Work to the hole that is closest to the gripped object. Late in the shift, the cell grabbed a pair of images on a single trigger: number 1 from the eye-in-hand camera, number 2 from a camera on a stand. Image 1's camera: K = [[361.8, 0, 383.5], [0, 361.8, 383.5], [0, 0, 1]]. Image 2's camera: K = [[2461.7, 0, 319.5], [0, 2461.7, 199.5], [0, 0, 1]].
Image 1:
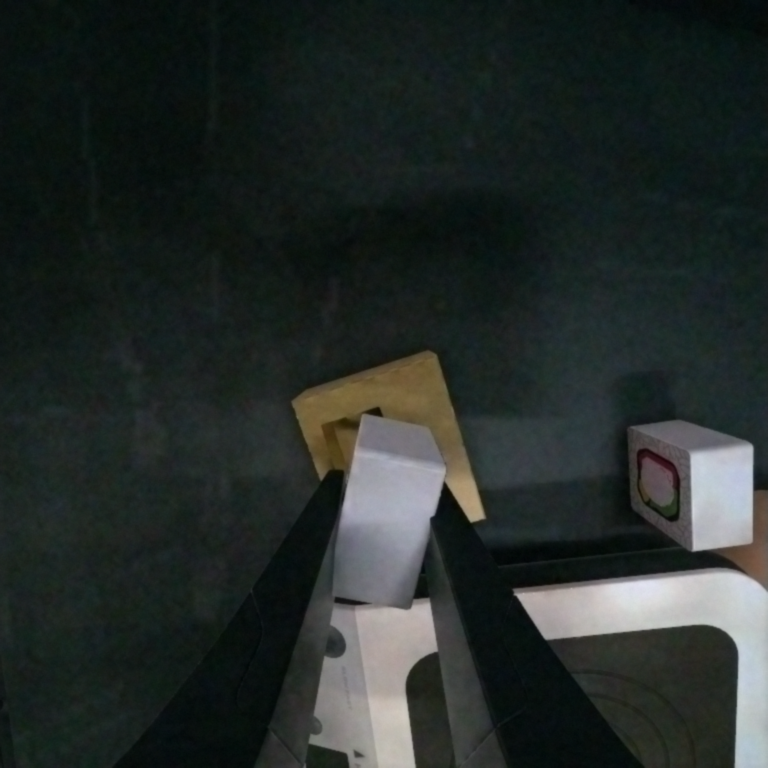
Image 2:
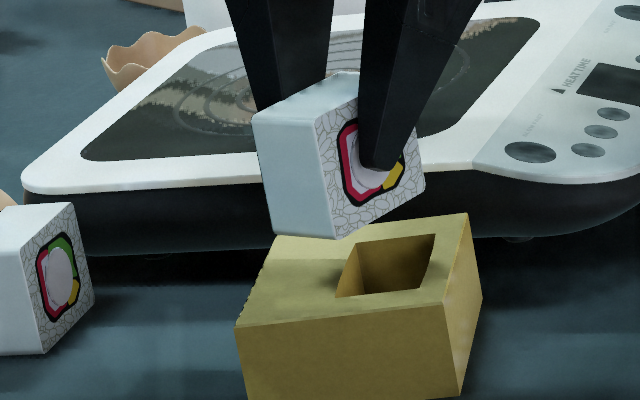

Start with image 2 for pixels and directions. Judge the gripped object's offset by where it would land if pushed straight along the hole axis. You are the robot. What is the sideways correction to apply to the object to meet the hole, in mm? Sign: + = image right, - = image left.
+6.2 mm
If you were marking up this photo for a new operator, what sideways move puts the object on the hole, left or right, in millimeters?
Right, 6.2 mm
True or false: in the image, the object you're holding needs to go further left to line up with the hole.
False
